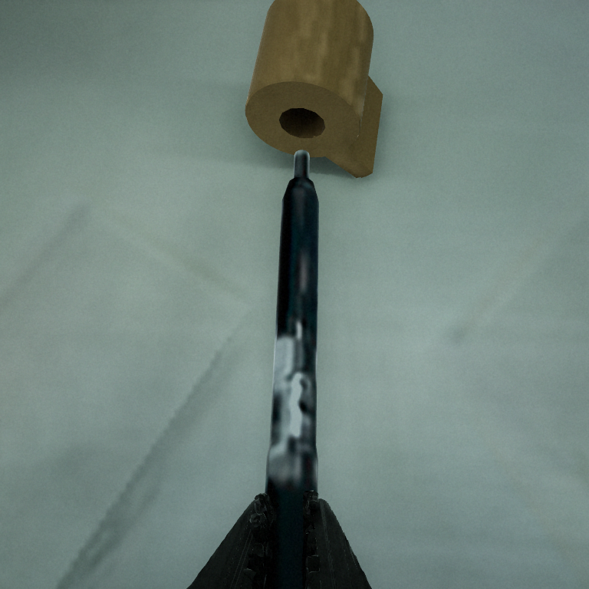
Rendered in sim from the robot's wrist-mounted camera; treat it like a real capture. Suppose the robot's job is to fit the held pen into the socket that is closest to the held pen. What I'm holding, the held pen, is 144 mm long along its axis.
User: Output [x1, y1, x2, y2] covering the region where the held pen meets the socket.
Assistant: [200, 70, 400, 270]
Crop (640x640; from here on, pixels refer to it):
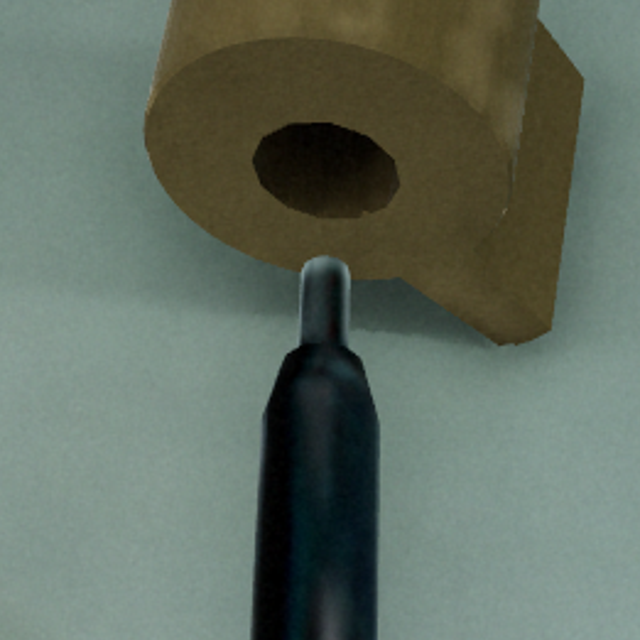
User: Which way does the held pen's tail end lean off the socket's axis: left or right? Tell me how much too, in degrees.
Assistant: 7° right
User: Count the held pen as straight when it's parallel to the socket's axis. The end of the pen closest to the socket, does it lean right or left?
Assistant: It leans left.
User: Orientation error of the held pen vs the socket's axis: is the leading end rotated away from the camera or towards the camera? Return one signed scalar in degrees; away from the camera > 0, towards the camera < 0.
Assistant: 10
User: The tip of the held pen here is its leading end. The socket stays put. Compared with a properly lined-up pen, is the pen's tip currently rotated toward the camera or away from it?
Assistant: The tip is rotated 10° away from the camera.
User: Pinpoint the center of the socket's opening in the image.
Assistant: (325,173)
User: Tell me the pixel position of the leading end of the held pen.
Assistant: (325,272)
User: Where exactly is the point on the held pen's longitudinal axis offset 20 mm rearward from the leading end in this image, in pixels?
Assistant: (320,446)
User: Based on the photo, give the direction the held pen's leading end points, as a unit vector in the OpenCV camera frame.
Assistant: [0.03, -0.90, 0.43]
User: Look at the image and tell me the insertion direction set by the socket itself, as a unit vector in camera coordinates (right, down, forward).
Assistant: [0.16, -0.95, 0.27]
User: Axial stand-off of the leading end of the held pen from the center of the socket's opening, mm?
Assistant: 10.4 mm
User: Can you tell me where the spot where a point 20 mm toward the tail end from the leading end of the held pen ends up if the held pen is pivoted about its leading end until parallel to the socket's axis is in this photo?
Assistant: (290,463)
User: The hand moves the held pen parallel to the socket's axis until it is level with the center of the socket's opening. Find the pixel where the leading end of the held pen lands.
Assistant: (342,179)
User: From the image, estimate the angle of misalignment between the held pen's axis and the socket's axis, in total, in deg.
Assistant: 12
